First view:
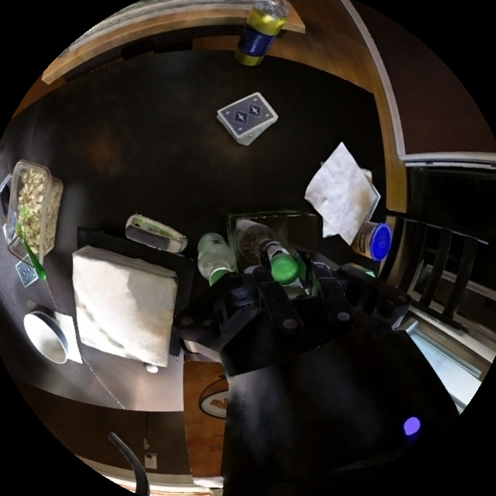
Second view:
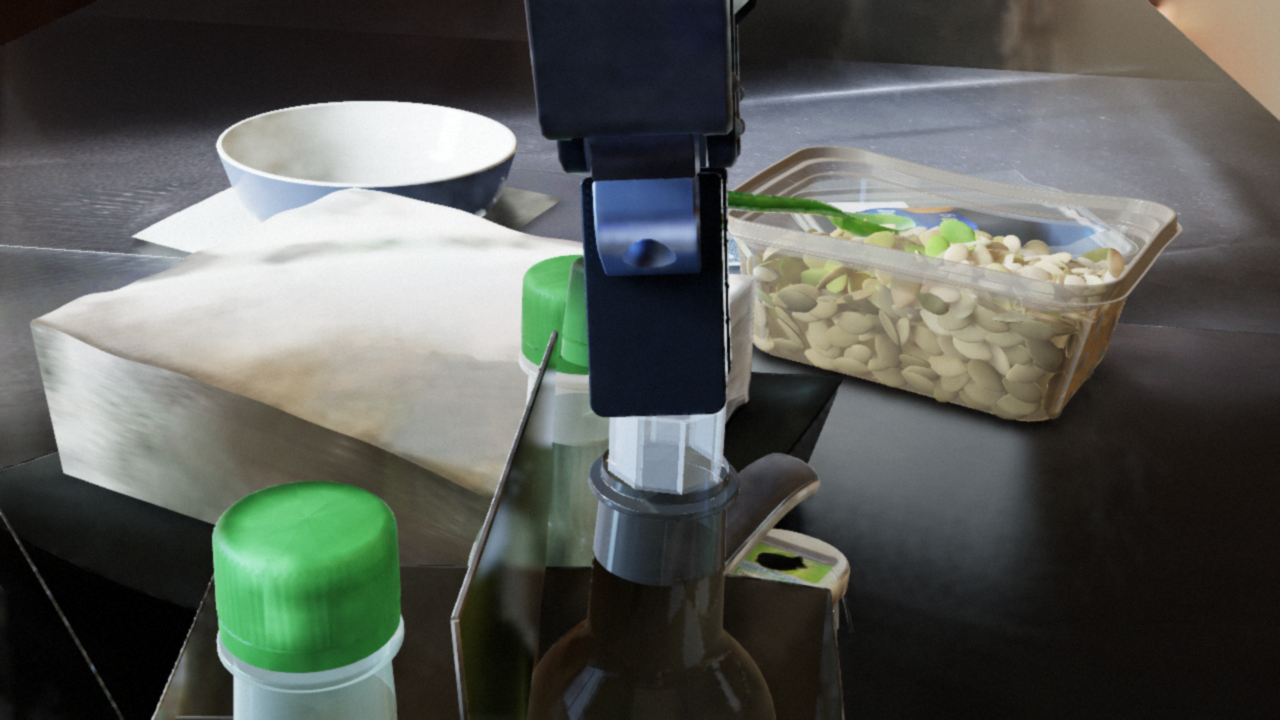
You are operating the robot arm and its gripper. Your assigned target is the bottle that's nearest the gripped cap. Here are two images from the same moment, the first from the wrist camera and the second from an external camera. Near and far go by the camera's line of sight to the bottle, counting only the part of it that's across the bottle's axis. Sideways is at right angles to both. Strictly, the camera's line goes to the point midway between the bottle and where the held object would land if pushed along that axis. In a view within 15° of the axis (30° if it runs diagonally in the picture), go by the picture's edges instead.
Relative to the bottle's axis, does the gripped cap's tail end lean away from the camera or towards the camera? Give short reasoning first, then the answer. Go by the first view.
Leading end at (281, 266)
10 mm back along its center line: (283, 270)
If it were straight, that would be at (286, 270)
The difference has a component of 2.1 px towards the camera
At about 0.95 px/mm, that's 2.1 / 0.95 = 2.2 mm
Its tail end leans asin(2.2 / 10) = 13° that way, so its leading end points away from the camera
=> Towards

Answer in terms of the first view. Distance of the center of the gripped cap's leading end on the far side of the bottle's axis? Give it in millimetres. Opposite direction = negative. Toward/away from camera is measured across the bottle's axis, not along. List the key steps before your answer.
The first view: leading end at (281, 266), bottle at (280, 258)
The second view: leading end at (635, 363), bottle at (669, 397)
Let g be the gap along the axis, d the offset away from the first view's camera, and s the offset downward in the first view
s ≈ 4.9 mm
In the first view it looks 5.6 mm out along the axis: 0.5 g + 0.86 d - 0.02 s = 5.6
In the second view it looks 5.5 mm out along the axis: 0.9 g - 0.31 d + 0.3 s = 5.5
Solving: g = 5.6 mm, d = 3.4 mm
=> 3.4

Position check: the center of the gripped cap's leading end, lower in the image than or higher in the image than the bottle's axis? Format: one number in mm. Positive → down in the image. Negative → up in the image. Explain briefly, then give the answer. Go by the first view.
Leading end at (281, 266), bottle at (280, 258)
Gap along the axis ≈ 5.6 mm
Pushed straight on, it lands at (279, 264)
Its miss has a component of 5.3 px down in the image
Scale that way ≈ 1.06 px/mm
Offset = 5.3 / 1.06 = 5.0 mm
=> 5.0
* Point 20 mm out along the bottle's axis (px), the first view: (289, 265)
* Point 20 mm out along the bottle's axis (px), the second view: (674, 288)
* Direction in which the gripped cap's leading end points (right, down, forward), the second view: [-0.10, 0.98, 0.17]
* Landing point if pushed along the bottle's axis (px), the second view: (634, 392)
